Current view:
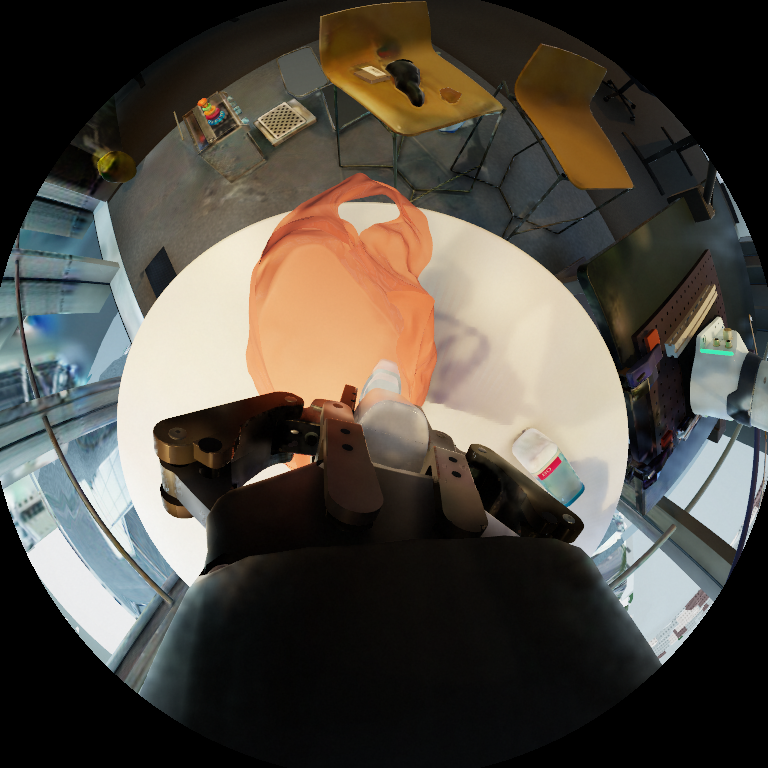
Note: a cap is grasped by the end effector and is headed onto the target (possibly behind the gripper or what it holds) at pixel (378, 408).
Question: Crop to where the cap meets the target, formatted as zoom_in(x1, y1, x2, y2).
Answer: zoom_in(290, 320, 470, 500)
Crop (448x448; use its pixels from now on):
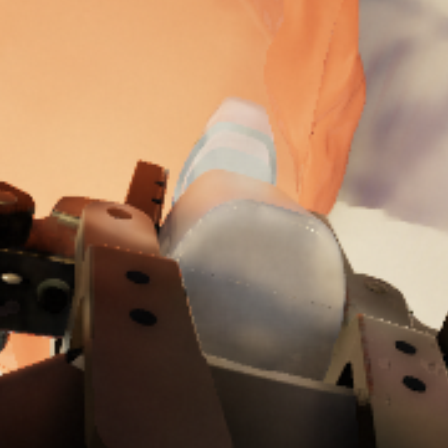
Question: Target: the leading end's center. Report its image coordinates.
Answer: [216, 277]
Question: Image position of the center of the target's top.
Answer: [220, 221]
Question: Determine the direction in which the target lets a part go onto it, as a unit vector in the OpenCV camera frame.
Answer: [0.02, -0.20, 0.98]
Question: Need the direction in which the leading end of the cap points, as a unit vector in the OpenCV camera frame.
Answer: [-0.10, -0.08, 0.99]
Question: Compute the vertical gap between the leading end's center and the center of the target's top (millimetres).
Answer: 40.2 mm
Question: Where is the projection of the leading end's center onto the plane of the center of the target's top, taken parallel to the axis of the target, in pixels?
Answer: [223, 222]
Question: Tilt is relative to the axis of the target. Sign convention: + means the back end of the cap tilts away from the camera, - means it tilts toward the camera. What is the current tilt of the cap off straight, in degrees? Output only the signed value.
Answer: -8
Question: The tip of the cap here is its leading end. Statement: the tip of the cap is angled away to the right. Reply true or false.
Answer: false
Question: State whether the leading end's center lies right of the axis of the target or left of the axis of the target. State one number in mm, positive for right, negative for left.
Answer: 0.7
